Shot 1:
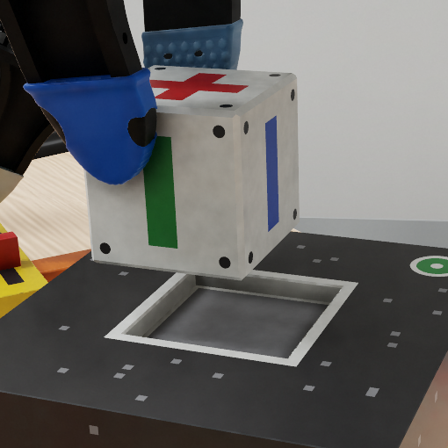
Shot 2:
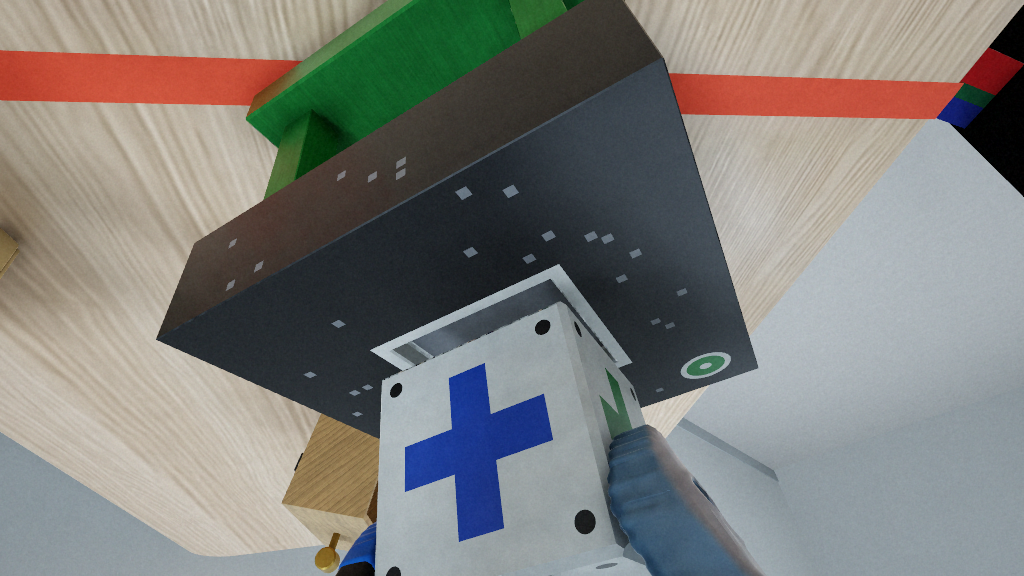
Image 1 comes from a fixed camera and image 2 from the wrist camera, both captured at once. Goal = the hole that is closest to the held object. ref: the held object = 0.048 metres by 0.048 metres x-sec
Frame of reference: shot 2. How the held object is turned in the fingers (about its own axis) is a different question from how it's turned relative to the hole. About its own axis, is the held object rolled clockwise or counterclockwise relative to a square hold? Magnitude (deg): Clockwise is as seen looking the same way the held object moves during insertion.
Clockwise, 1 deg
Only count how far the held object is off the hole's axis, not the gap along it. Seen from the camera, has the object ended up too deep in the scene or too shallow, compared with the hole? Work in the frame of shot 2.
Too shallow
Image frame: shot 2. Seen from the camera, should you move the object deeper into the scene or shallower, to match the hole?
Deeper
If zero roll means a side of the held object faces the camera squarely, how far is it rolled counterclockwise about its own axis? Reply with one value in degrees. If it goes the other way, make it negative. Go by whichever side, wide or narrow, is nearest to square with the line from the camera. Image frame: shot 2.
24
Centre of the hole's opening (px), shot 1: (236, 308)
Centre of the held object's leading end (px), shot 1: (199, 243)
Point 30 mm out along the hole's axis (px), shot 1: (232, 214)
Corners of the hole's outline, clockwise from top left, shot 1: (122, 333), (194, 267), (342, 286), (287, 358)
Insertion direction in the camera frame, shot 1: [0.03, 0.92, 0.40]
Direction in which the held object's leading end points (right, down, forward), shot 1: [0.03, 0.92, 0.39]
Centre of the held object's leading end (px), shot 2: (515, 380)
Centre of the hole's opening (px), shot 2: (511, 356)
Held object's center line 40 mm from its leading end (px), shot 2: (543, 554)
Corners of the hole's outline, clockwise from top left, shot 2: (391, 351), (551, 279), (616, 361), (483, 411)
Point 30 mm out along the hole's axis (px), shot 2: (526, 454)
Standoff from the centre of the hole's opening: 17 mm
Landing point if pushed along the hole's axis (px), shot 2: (507, 327)
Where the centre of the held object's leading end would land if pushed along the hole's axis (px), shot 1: (202, 294)
